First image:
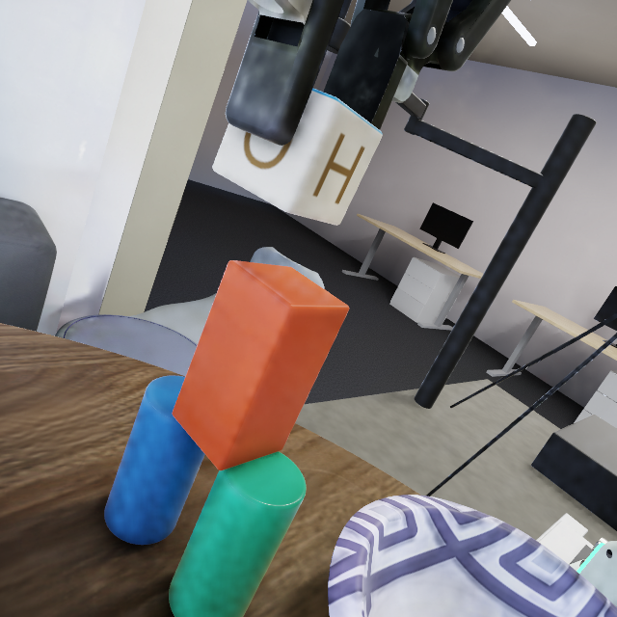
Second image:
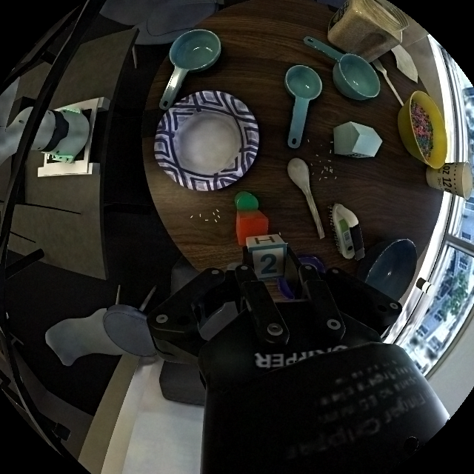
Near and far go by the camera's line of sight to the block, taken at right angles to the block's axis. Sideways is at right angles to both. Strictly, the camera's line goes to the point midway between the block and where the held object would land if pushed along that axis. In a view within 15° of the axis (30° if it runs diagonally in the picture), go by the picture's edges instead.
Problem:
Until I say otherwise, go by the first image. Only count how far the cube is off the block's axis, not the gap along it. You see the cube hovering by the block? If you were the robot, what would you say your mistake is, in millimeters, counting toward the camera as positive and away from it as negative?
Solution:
-2.8 mm
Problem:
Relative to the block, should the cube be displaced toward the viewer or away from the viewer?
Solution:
Toward the viewer
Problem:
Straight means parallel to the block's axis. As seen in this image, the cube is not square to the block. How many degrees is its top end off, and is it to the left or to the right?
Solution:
2 degrees, to the right
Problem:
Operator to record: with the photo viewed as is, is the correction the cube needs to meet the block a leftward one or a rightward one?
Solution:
Rightward
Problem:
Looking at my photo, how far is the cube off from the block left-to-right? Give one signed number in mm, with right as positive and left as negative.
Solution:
-13.5 mm
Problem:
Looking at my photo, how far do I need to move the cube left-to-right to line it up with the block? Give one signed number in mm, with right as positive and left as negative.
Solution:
+13.5 mm
